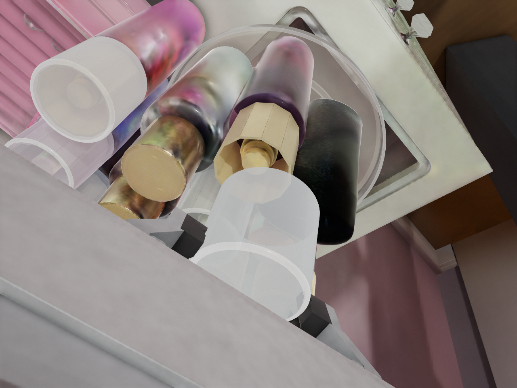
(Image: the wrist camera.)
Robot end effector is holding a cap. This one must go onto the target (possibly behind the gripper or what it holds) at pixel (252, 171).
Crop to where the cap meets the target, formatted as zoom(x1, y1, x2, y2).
zoom(130, 100, 400, 370)
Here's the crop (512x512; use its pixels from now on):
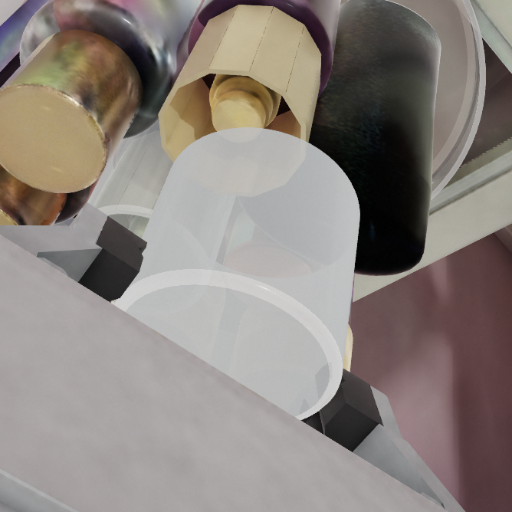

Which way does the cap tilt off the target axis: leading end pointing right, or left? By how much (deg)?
0 deg

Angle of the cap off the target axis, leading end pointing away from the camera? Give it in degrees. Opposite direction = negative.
-3
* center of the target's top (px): [231, 136]
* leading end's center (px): [261, 208]
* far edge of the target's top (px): [215, 193]
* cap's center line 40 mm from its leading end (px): [225, 335]
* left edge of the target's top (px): [158, 113]
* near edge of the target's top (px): [249, 72]
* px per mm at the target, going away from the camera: 2.9
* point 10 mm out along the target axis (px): [224, 156]
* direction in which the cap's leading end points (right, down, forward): [0.20, -0.62, 0.76]
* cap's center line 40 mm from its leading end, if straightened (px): [229, 329]
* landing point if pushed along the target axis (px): [277, 144]
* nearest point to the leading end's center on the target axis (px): [208, 199]
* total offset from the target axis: 13.3 mm
